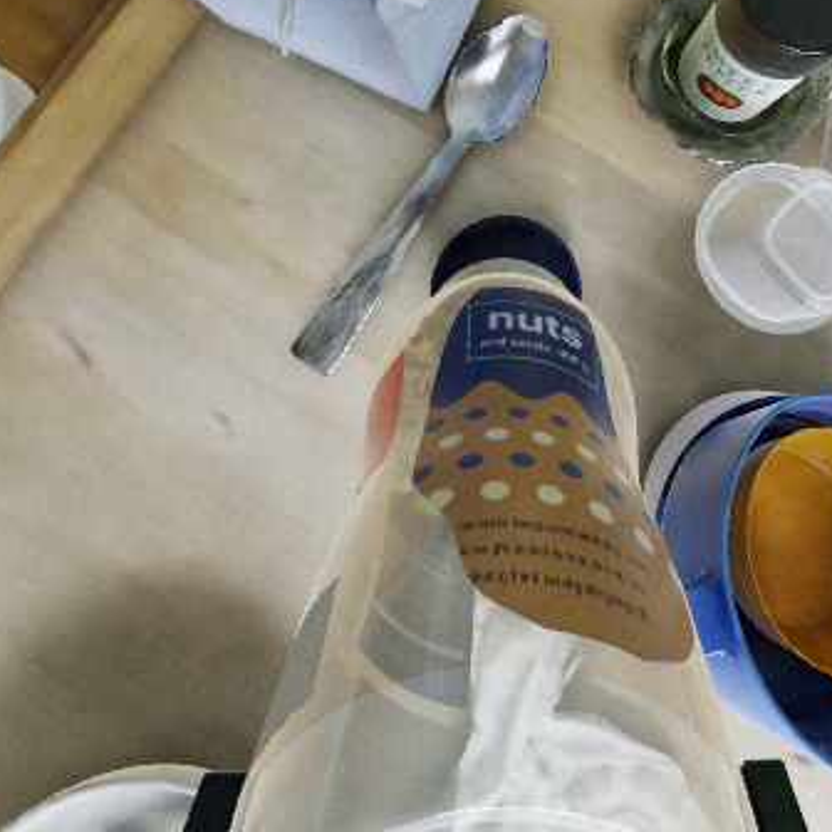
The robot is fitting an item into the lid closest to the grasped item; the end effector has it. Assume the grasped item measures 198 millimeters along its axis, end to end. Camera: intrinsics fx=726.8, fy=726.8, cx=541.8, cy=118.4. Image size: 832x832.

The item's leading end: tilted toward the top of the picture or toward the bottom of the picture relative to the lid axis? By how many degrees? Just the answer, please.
Up, 22.4 degrees
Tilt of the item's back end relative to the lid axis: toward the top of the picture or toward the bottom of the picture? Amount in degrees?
Down, 22.4 degrees
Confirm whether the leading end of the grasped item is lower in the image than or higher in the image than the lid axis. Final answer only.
Lower
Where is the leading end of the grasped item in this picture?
(503, 331)
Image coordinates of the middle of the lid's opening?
(506, 290)
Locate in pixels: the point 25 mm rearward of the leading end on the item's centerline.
(502, 362)
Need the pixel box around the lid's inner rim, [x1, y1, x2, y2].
[434, 219, 577, 366]
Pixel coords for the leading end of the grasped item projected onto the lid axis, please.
(505, 290)
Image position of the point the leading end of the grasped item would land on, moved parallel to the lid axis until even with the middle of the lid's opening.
(504, 328)
